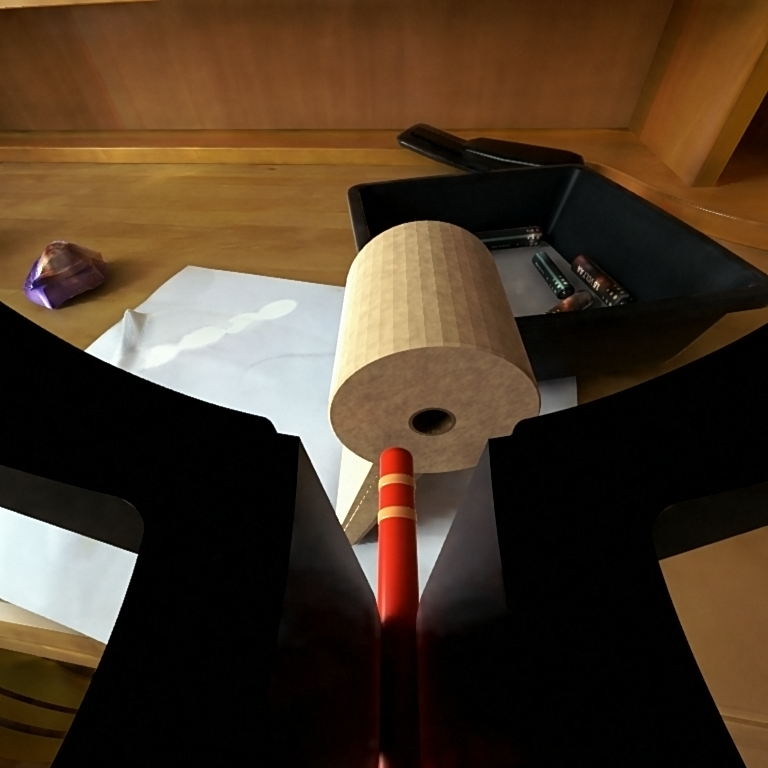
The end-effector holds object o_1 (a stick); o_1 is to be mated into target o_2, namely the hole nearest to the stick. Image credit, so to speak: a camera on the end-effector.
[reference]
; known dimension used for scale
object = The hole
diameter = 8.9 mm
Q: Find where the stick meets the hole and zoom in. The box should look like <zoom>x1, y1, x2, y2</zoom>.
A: <zoom>280, 340, 510, 570</zoom>
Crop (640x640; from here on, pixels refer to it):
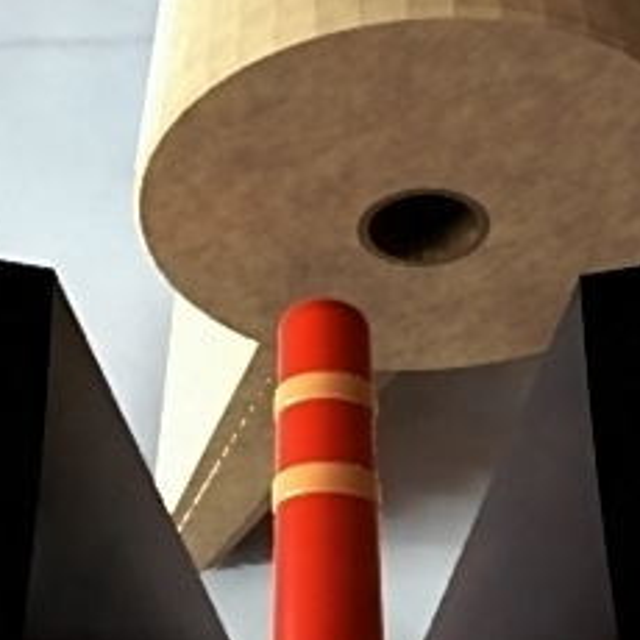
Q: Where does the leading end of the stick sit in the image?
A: (324, 315)
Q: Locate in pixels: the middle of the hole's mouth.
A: (423, 229)
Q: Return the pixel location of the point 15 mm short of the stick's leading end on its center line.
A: (326, 502)
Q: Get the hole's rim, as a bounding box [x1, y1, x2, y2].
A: [367, 194, 480, 261]
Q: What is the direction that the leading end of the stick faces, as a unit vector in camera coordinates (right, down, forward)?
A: [0.01, -0.75, 0.66]
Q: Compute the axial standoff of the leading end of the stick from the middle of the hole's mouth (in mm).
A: 5.7 mm
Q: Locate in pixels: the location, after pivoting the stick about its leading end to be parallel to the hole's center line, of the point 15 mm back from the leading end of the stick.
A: (325, 501)
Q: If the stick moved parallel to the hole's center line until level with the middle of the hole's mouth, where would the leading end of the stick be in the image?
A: (324, 255)
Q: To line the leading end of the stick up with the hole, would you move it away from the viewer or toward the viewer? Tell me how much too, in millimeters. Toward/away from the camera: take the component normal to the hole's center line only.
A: toward, 3.2 mm
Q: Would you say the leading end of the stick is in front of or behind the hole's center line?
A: behind
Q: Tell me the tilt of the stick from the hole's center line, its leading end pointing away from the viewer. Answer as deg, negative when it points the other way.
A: -1
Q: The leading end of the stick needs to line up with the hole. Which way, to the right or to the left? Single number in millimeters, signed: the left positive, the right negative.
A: -8.2
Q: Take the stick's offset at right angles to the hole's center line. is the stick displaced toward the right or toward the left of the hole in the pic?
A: toward the left
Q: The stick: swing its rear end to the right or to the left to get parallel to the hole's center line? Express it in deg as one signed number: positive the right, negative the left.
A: 0
